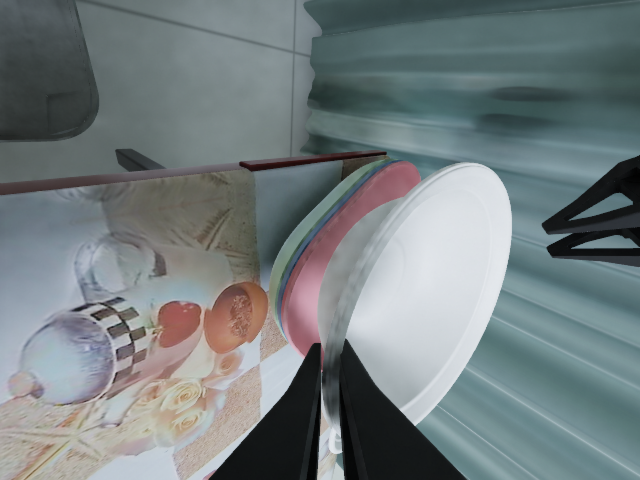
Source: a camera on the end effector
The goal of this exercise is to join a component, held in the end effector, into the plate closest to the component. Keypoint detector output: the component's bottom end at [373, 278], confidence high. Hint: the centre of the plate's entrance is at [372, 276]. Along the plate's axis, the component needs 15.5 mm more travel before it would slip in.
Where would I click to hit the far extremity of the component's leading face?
[403, 294]
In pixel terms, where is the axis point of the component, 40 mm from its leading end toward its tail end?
[435, 311]
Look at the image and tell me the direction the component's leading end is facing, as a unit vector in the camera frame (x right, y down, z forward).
[-0.60, -0.28, 0.75]
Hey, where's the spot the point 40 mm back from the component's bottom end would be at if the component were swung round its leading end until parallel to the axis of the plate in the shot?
[439, 314]
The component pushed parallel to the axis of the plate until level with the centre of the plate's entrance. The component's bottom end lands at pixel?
[352, 267]
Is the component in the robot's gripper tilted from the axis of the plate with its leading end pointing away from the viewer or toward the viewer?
away
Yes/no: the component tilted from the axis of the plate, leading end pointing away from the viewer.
yes
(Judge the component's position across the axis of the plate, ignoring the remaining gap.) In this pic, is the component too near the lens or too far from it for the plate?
Too near
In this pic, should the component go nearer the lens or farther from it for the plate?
Farther
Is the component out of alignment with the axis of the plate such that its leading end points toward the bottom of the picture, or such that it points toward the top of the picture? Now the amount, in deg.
down, 1.1°
